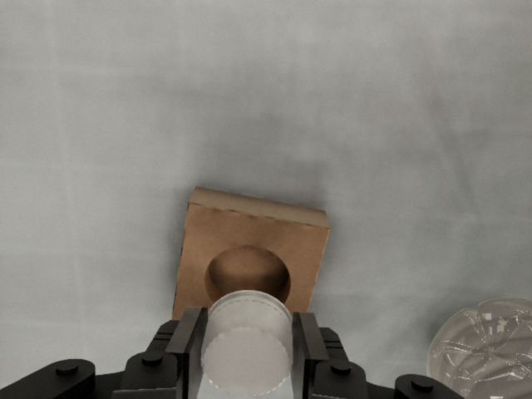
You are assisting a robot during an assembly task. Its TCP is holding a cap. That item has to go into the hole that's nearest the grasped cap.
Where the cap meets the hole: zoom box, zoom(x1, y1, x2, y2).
zoom(180, 160, 400, 380)
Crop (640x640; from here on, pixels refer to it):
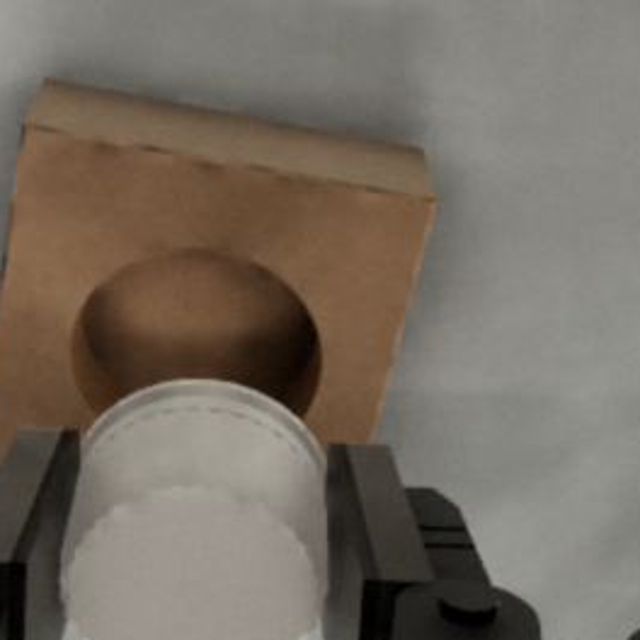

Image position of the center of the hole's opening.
[196, 359]

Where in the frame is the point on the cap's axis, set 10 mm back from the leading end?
[198, 544]

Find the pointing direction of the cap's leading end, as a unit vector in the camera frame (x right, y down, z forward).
[0.01, -0.30, 0.96]

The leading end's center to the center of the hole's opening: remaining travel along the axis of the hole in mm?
24 mm

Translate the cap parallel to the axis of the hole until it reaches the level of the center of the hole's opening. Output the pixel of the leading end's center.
[209, 386]

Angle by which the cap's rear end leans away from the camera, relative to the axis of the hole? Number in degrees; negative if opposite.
-3

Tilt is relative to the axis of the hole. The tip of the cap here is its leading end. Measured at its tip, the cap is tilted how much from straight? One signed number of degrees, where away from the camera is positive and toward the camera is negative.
+3°

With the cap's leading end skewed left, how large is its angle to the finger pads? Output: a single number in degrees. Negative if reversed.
0

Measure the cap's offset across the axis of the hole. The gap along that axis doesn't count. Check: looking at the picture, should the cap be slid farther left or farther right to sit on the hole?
Farther left

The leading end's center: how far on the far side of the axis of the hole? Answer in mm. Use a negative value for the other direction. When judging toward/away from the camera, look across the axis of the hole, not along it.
+4

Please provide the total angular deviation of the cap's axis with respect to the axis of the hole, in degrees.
3
